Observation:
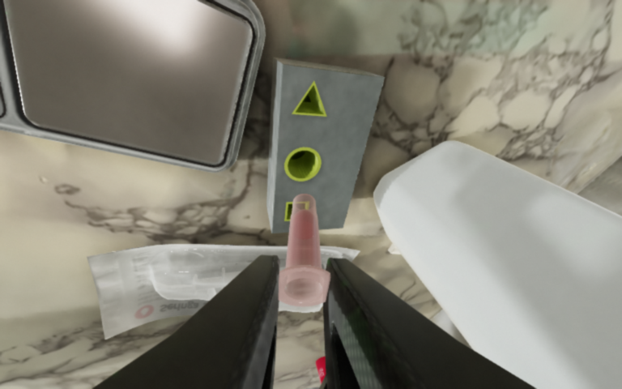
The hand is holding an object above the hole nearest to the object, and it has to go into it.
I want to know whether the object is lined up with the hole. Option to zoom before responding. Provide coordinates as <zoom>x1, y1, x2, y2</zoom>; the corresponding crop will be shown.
<zoom>240, 60, 420, 240</zoom>
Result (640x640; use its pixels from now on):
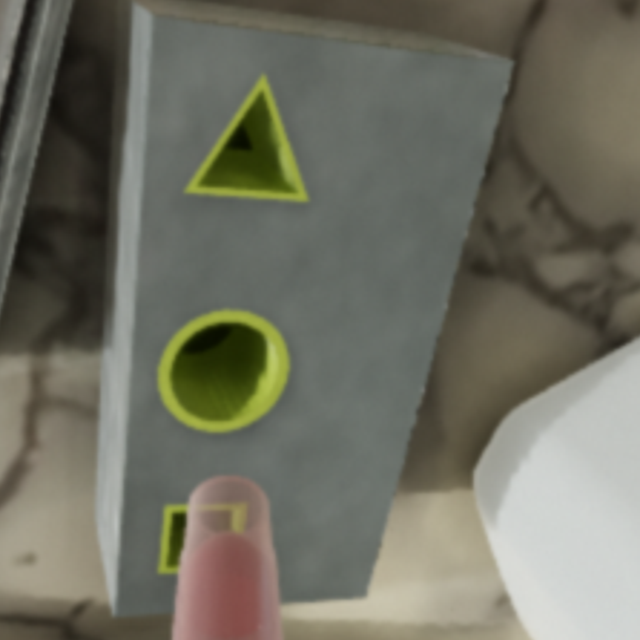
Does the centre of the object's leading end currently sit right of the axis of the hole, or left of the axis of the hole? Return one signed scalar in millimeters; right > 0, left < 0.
-5.4
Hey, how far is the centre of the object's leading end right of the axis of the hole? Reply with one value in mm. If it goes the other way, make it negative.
-5.4
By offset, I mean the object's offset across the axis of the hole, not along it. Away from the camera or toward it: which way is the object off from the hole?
away
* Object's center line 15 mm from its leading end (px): [227, 620]
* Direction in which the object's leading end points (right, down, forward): [-0.02, -0.58, 0.81]
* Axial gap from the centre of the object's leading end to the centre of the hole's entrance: 19.9 mm
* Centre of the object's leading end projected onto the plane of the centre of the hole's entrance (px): [188, 407]
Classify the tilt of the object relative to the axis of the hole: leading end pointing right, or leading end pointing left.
Right
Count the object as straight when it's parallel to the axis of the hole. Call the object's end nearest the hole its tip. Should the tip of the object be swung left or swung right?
It should be swung left.
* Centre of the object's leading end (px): [228, 508]
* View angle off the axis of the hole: 30 deg
